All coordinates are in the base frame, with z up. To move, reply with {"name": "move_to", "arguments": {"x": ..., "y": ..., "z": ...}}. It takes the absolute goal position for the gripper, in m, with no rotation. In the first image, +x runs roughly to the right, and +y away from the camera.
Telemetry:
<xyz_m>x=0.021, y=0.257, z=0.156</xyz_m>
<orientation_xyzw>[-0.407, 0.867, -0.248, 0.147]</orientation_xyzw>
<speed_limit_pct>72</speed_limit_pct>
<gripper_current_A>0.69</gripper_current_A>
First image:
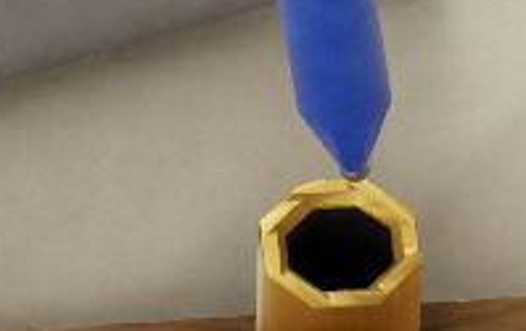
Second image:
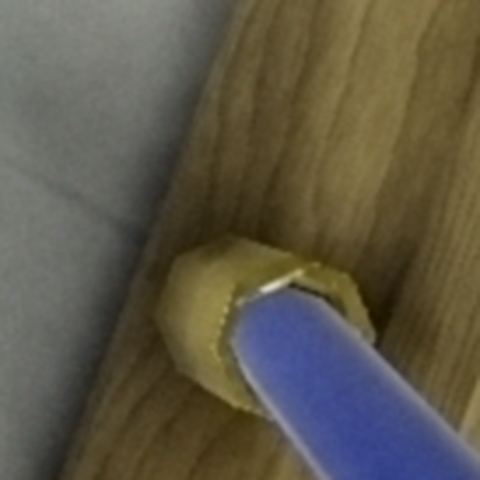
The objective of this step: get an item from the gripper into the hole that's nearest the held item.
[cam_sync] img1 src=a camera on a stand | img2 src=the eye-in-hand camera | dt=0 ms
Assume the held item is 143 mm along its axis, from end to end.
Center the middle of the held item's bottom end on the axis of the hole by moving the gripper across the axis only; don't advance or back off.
{"name": "move_to", "arguments": {"x": 0.018, "y": 0.251, "z": 0.156}}

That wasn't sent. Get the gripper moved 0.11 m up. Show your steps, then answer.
Now at x=0.021, y=0.257, z=0.156
Move by x=0.000, y=0.000, z=0.110
x: 0.021 + 0.000 = 0.021
y: 0.257 + 0.000 = 0.257
z: 0.156 + 0.110 = 0.266
Answer: {"name": "move_to", "arguments": {"x": 0.021, "y": 0.257, "z": 0.266}}
